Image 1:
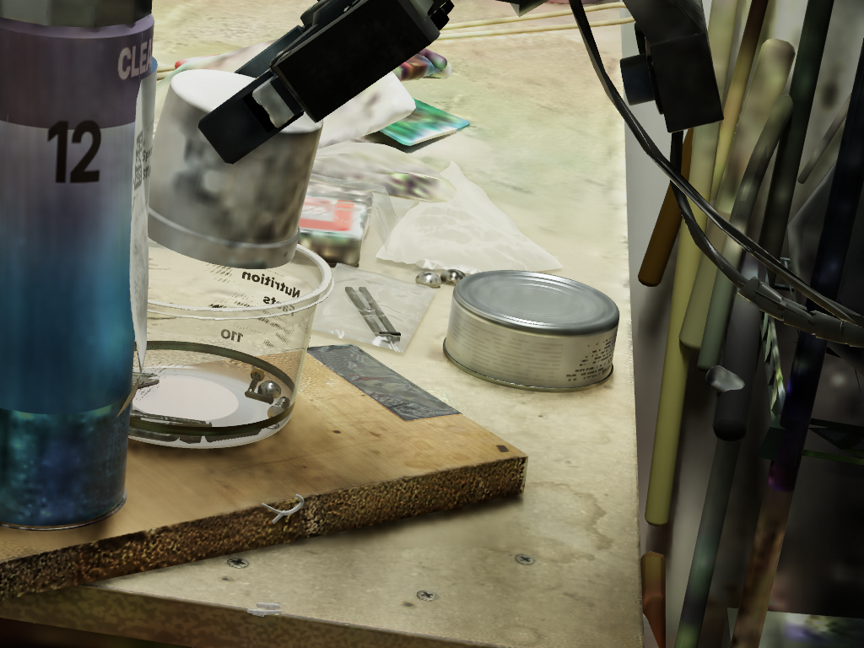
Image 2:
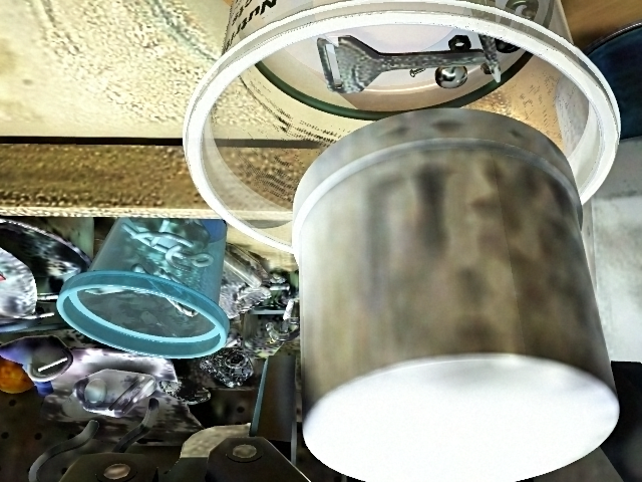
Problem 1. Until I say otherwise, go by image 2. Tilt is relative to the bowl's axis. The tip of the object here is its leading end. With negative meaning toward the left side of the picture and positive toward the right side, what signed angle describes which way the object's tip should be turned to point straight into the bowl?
+3.1°

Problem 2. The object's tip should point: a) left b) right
b

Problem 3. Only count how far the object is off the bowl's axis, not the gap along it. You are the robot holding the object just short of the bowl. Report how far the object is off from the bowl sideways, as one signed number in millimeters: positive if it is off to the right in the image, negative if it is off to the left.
+10 mm

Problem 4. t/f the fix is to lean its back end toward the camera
false

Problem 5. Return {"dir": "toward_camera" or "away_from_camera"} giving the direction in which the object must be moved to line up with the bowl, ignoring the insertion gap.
{"dir": "away_from_camera"}

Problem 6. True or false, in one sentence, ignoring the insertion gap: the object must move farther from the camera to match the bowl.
True, it must move farther from the camera.

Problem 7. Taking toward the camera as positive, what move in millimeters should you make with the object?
-6 mm
